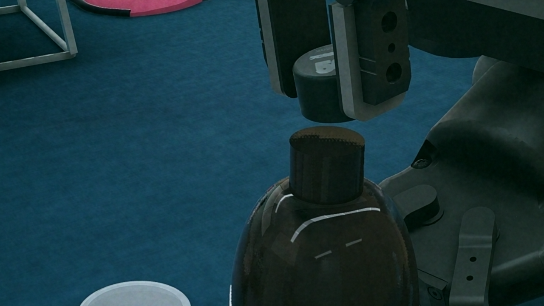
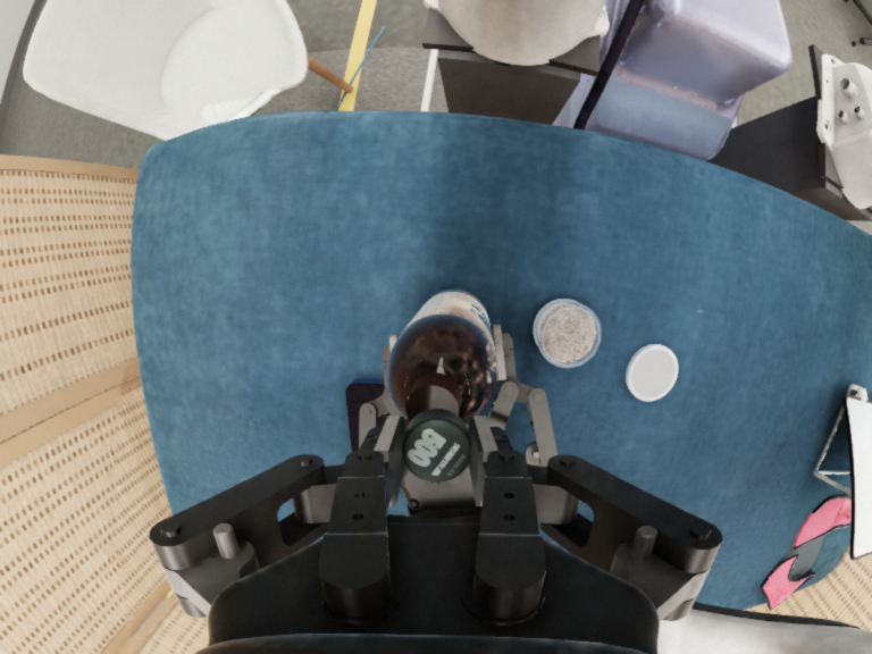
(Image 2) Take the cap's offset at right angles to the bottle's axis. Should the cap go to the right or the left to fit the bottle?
It should go to the left.
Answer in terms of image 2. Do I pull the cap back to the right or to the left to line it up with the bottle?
left
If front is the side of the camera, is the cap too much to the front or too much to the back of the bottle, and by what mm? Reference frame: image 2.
Too much to the back, 9 mm.
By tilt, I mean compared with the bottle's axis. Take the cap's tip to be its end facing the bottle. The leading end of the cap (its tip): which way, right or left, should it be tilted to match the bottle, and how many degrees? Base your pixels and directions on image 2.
Right, 3°
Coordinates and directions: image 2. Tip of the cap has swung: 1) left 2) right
1
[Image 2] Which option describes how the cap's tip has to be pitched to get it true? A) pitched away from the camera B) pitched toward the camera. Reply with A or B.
B
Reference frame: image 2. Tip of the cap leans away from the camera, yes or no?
Yes
